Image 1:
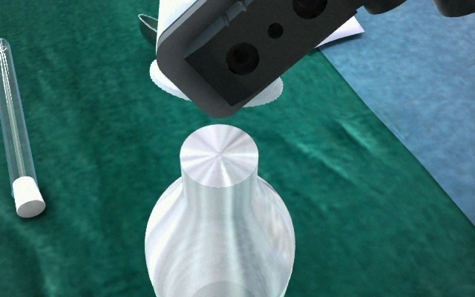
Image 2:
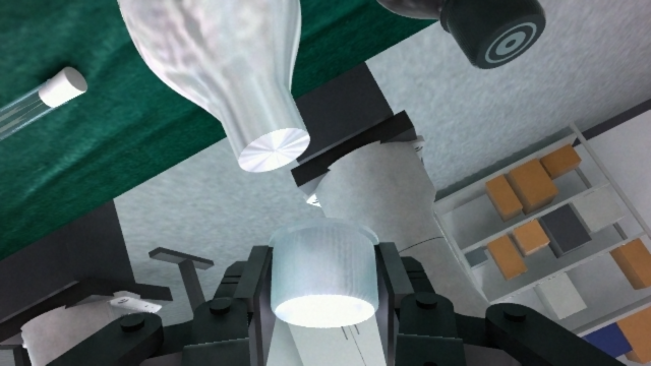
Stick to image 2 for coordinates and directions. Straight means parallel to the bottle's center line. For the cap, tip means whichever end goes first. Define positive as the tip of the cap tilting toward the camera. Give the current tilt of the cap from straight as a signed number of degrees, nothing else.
-13
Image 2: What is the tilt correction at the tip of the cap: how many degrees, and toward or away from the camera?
13° toward the camera
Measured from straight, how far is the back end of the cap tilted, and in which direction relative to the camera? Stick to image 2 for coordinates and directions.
13°, toward the camera
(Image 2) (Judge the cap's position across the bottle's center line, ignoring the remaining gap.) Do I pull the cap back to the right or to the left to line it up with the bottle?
left
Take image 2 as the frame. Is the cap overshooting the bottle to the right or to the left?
right
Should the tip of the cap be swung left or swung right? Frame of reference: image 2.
It should be swung left.
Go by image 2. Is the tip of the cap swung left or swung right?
It's swung right.
